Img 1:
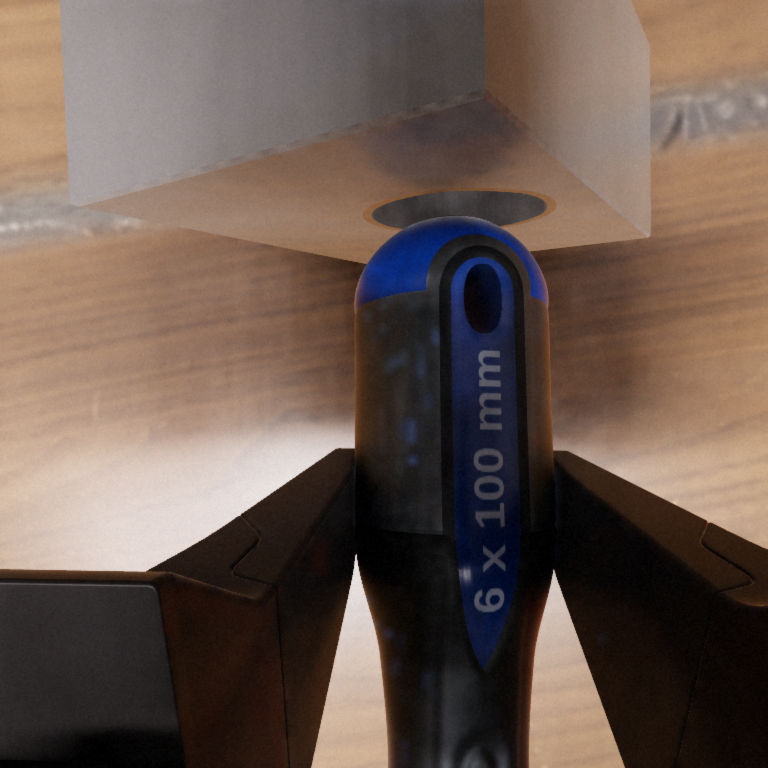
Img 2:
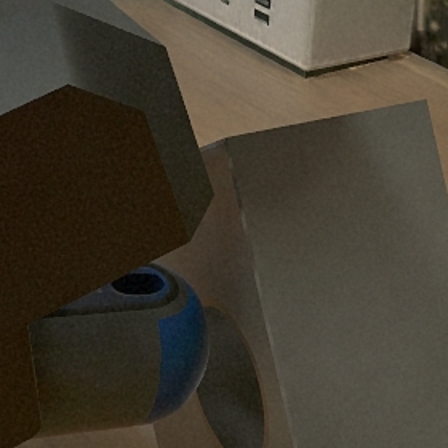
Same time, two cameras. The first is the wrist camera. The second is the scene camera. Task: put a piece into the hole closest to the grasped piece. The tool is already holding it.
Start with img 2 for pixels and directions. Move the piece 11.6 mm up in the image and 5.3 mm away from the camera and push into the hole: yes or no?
No. That move goes the wrong way. Swing the piece's back end 9° down in the image and 5° away from the camera, pivoting on its leading end. Move the piece 11.6 mm down in the image and 5.3 mm away from the camera. Then push it straight in.
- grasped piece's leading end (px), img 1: x=448, y=228
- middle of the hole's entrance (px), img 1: x=458, y=213
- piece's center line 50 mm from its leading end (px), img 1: x=453, y=508
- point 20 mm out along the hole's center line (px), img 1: x=460, y=313
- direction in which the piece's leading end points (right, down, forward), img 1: [0.00, -0.99, 0.13]
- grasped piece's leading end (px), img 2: x=196, y=335
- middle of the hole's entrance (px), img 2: x=225, y=385
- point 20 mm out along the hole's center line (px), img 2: x=138, y=410
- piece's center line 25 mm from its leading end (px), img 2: x=83, y=346
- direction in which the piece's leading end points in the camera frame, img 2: [0.85, -0.05, 0.52]
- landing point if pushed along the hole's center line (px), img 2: x=219, y=329
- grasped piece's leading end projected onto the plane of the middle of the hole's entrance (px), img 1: x=448, y=198
